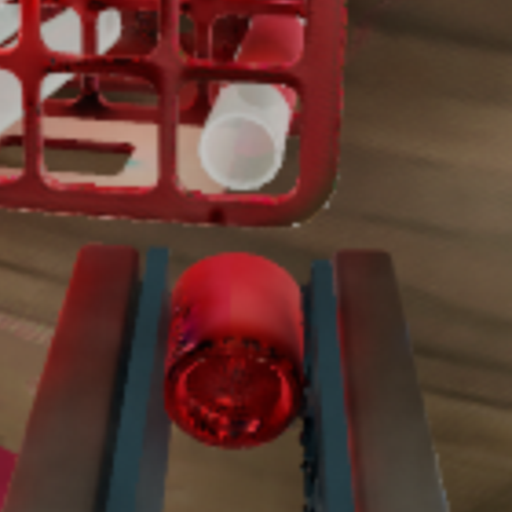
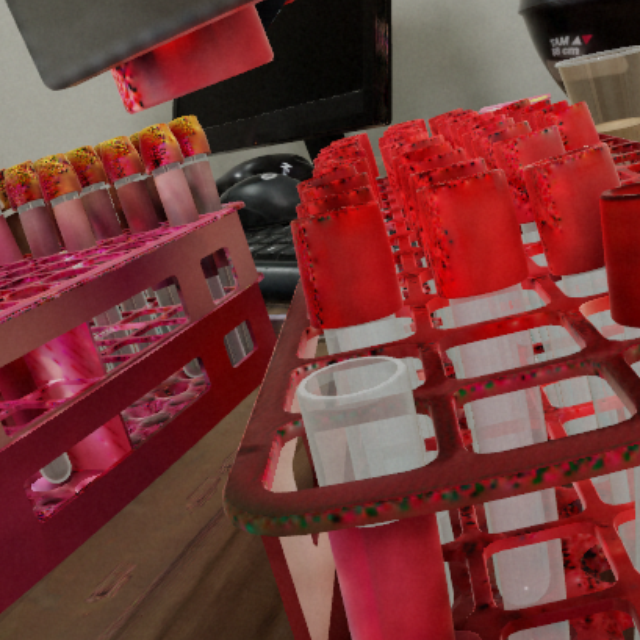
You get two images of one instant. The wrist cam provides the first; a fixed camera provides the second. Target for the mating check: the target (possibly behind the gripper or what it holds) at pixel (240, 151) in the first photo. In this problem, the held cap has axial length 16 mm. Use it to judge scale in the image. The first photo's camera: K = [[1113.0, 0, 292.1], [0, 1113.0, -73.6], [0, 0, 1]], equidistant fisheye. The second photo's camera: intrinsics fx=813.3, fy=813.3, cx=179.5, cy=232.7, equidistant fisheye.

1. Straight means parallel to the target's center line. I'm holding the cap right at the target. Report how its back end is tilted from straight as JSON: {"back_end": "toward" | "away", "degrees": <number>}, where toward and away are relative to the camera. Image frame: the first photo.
{"back_end": "away", "degrees": 4}

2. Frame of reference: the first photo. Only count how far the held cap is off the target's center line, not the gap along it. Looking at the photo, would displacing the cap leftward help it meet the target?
Yes

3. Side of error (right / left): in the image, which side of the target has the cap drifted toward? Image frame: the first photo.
Right

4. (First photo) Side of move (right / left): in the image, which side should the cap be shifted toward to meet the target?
Left

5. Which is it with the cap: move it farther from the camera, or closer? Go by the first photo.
Move it closer to the camera, 6 mm.

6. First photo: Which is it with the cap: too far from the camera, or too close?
Too far from the camera, 6 mm.

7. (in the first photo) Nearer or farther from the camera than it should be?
farther

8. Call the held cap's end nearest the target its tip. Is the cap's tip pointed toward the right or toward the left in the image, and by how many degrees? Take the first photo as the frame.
Toward the left, 6°

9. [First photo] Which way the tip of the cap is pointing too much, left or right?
It points too much to the left.
